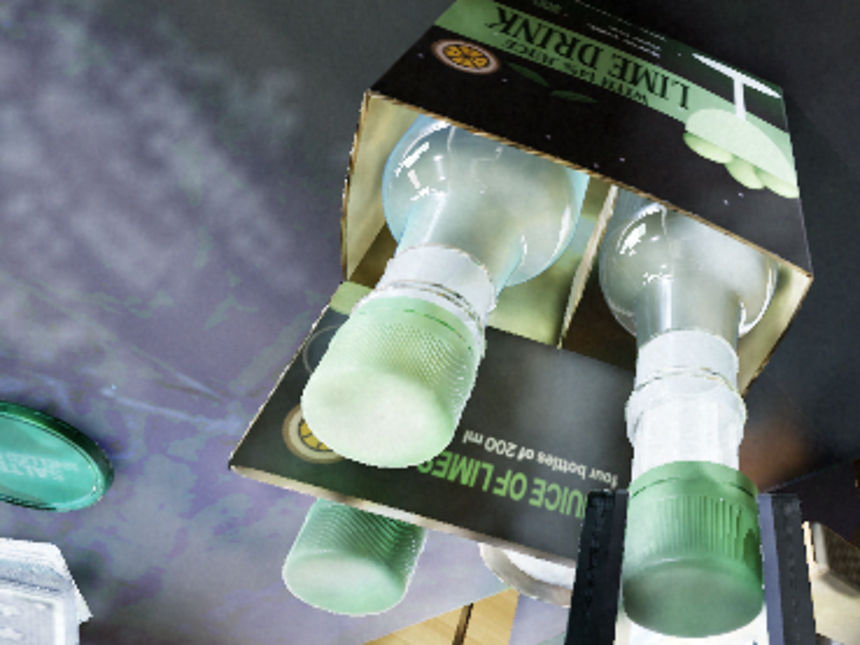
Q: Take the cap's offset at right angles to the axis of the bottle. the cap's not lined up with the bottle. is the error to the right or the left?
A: to the right
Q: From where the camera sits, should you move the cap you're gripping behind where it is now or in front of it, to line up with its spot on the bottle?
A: Behind
